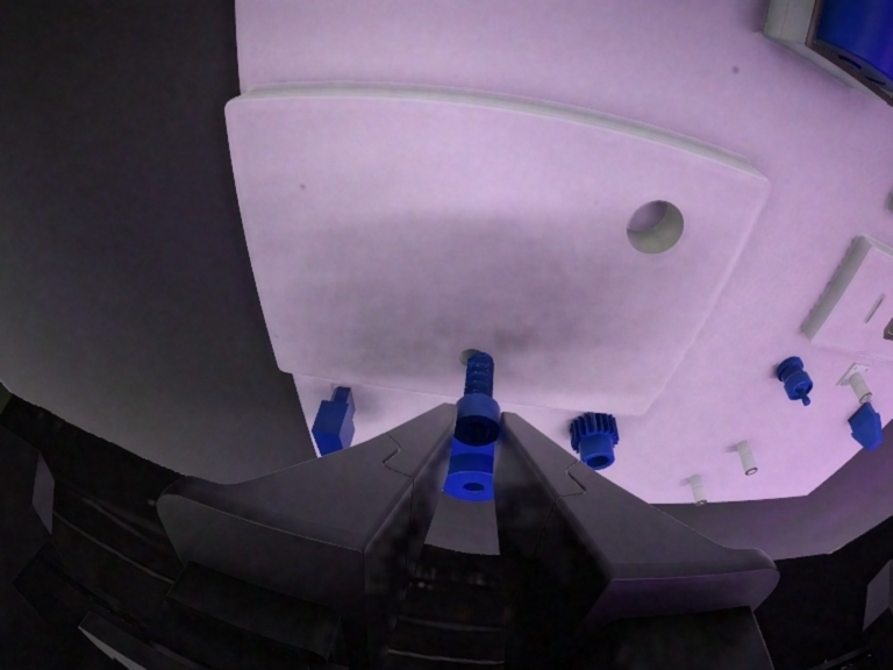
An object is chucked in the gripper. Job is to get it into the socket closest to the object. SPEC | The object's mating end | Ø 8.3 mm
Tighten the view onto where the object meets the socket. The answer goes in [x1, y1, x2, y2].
[390, 260, 590, 460]
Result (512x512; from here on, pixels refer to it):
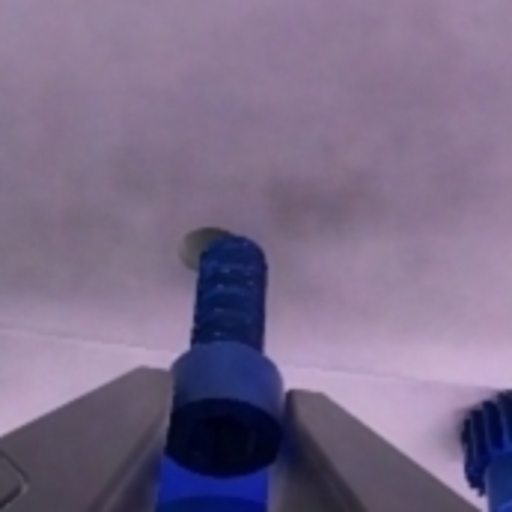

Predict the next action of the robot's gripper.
Swing the object's tail end 7° further from the camera, pivoting on its leading end. Move the object 3 mm to the left and 9 mm further from the camera. Then push it straight in.

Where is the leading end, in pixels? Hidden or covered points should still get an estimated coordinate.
(233, 262)

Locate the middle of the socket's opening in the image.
(211, 252)

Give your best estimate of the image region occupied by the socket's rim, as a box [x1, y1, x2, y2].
[178, 229, 245, 275]

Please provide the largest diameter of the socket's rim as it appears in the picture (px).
67

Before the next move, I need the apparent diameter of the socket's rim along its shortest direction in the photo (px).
46

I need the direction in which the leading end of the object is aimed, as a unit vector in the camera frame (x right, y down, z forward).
[0.09, -0.58, 0.81]

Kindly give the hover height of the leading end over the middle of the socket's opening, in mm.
10

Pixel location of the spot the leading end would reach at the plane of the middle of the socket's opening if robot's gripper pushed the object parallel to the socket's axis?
(236, 207)

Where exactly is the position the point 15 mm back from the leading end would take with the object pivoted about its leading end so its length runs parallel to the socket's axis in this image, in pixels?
(228, 359)
